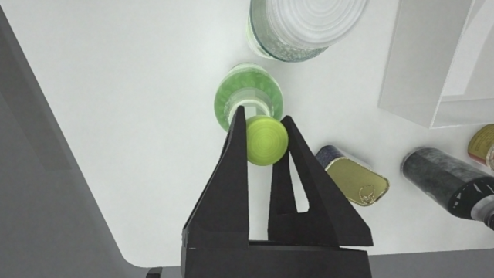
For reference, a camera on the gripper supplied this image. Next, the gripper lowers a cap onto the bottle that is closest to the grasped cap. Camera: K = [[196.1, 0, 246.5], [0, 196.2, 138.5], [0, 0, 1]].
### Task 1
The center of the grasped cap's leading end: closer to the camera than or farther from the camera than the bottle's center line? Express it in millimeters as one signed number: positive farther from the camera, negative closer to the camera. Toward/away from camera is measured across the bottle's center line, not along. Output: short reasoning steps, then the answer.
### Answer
Leading end at (259, 138), bottle at (249, 125)
Gap along the axis ≈ 10.2 mm
Pushed straight on, it lands at (258, 132)
Its miss has a component of 8.7 px farther from the camera
Scale that way ≈ 1.37 px/mm
Offset = 8.7 / 1.37 = 6.4 mm
Final answer: 6.4

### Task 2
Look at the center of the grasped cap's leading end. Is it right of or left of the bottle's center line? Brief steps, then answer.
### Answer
Leading end at (259, 138), bottle at (249, 125)
Gap along the axis ≈ 10.2 mm
Pushed straight on, it lands at (258, 132)
Its miss has a component of 8.0 px right
Scale that way ≈ 1.47 px/mm
Offset = 8.0 / 1.47 = 5.4 mm
Final answer: right

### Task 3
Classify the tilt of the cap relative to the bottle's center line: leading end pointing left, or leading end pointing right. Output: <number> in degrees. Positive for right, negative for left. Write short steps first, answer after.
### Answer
Leading end at (259, 138)
10 mm back along its center line: (264, 142)
If it were straight, that would be at (261, 145)
The difference has a component of 3.8 px right
At about 1.7 px/mm, that's 3.8 / 1.7 = 2.2 mm
Its back end leans asin(2.2 / 10) = 13° that way, so its leading end points left
Final answer: -13

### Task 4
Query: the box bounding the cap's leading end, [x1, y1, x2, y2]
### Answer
[236, 114, 282, 161]

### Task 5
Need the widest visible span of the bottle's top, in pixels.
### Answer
38

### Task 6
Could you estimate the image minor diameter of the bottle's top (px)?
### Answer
36

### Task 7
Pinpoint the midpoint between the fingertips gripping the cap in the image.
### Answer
(262, 115)

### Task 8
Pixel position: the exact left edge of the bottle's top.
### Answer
(230, 127)

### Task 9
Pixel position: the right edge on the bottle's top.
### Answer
(268, 122)

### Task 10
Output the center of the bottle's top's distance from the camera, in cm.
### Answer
13.2 cm

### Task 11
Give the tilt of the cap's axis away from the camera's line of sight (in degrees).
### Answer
20

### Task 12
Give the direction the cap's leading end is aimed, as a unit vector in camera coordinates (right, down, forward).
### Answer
[-0.21, -0.21, 0.95]

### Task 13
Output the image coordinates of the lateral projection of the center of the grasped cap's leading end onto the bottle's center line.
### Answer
(250, 130)
